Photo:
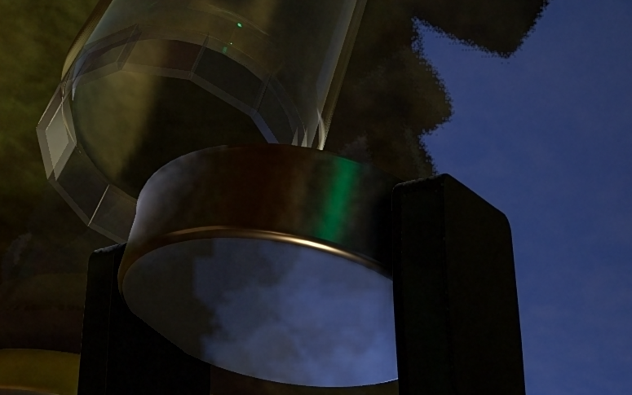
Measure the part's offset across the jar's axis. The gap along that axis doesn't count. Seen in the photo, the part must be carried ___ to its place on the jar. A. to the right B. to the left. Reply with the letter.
B

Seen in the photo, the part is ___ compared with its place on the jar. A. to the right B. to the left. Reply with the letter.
A

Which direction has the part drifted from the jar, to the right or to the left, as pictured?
It has drifted to the right.

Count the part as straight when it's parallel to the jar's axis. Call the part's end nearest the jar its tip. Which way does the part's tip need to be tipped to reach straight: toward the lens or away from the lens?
Away from the lens, by 13°.

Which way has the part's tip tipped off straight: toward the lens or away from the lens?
Toward the lens, by 13°.

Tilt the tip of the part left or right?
Right

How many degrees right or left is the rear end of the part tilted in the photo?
5° right.
